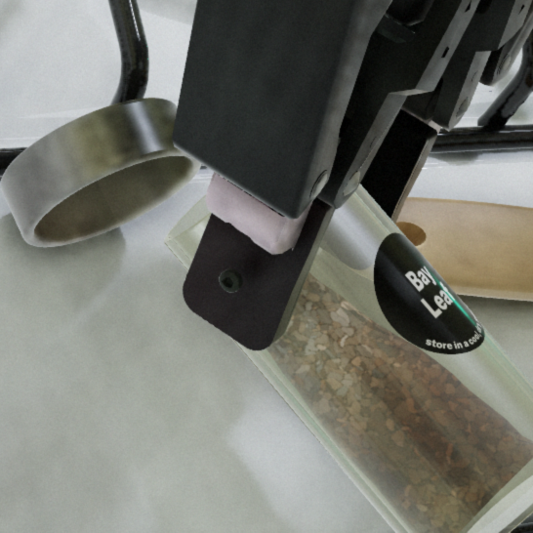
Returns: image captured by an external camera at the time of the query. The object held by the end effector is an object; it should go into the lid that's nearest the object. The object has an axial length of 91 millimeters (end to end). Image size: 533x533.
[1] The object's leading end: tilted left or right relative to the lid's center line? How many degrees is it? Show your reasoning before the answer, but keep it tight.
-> Leading end at (230, 184)
50 mm back along its center line: (383, 362)
If it were straight, that would be at (334, 393)
The difference has a component of 59.0 px right
At about 4.76 px/mm, that's 59.0 / 4.76 = 12.4 mm
Its back end leans asin(12.4 / 50) = 14° that way, so its leading end points left
Answer: left, 14 degrees
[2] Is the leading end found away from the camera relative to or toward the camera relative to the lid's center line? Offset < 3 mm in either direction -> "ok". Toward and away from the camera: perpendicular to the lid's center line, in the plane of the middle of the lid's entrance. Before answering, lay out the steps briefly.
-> Leading end at (230, 184), lid at (114, 201)
Gap along the axis ≈ 11.3 mm
Pushed straight in, it lands at (207, 139)
Its miss has a component of 14.4 px toward the camera
Scale that way ≈ 1.29 px/mm
Offset = 14.4 / 1.29 = 11.2 mm
Answer: toward
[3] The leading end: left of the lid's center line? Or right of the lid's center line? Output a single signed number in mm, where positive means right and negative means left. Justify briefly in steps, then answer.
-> Leading end at (230, 184), lid at (114, 201)
Gap along the axis ≈ 11.3 mm
Pushed straight in, it lands at (207, 139)
Its miss has a component of 110.3 px right
Scale that way ≈ 4.56 px/mm
Offset = 110.3 / 4.56 = 24.2 mm
Answer: 24.2
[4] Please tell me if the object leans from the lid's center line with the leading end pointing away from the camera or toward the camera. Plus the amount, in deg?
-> toward, 8 degrees
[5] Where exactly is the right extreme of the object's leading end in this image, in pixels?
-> (297, 127)
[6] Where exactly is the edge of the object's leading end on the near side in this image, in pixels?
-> (231, 171)
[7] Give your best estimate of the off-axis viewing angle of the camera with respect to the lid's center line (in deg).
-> 74 degrees
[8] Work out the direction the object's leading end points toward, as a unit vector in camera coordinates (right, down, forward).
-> [-0.65, -0.76, 0.07]
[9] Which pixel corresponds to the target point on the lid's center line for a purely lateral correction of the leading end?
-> (136, 245)
